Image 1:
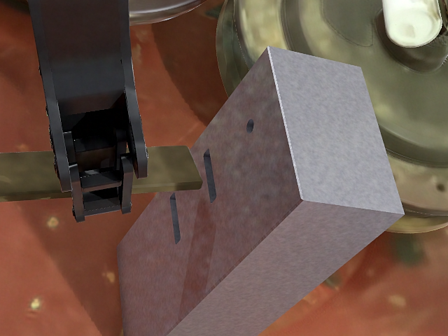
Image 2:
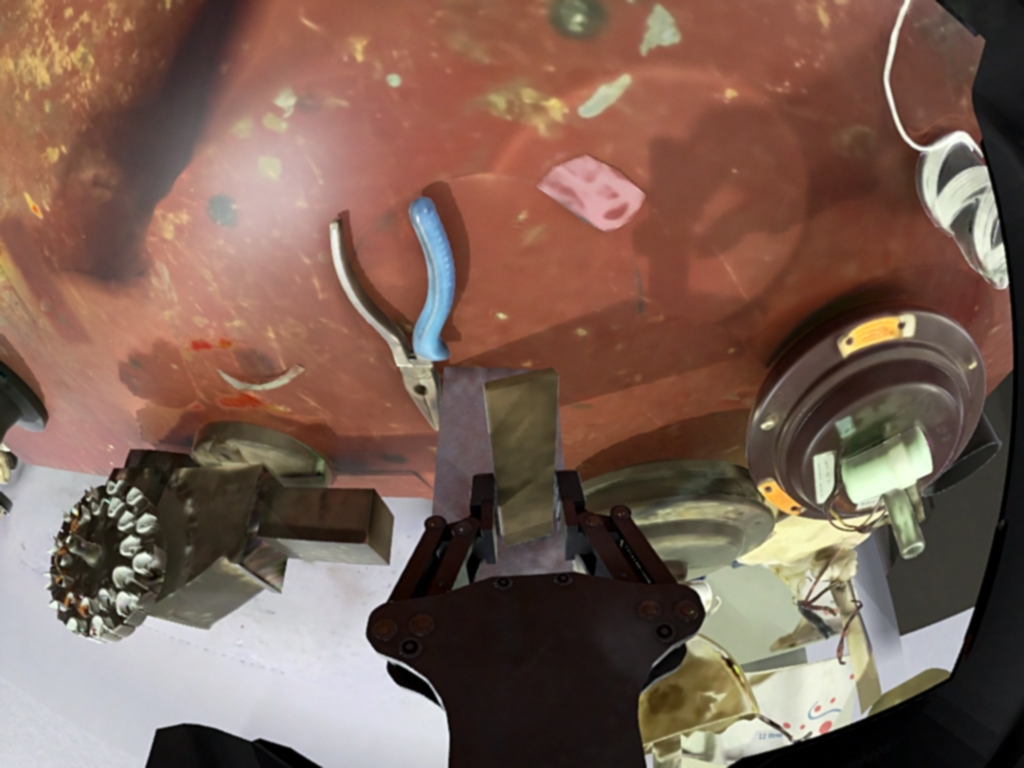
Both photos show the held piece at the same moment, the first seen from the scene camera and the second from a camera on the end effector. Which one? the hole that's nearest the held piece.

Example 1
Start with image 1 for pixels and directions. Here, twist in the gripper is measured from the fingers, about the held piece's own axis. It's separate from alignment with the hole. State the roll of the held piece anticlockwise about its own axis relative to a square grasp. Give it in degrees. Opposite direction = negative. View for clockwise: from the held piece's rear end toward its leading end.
+15

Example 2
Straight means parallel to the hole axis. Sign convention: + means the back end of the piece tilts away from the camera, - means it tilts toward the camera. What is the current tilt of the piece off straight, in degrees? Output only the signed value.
+4

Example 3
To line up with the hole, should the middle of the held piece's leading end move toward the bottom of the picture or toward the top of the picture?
Down

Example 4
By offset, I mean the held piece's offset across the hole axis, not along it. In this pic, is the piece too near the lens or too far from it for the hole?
Too near

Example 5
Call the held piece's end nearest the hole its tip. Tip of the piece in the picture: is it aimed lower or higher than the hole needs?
higher

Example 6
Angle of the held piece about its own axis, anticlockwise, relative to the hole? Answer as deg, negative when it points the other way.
+15

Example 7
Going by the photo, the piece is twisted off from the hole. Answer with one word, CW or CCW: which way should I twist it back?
CW
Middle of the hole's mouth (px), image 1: x=209, y=175
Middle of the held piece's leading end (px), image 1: x=194, y=166
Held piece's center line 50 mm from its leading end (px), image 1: x=69, y=173
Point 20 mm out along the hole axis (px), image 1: x=164, y=168
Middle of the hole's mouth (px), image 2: x=525, y=534
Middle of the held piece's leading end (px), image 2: x=527, y=537
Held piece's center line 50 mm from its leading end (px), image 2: x=525, y=472
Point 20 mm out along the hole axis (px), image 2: x=529, y=519
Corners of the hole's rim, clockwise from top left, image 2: x=499, y=529, x=549, y=529, x=550, y=540, x=499, y=540
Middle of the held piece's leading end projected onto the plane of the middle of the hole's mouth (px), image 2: x=525, y=543
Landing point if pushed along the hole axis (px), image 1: x=214, y=169
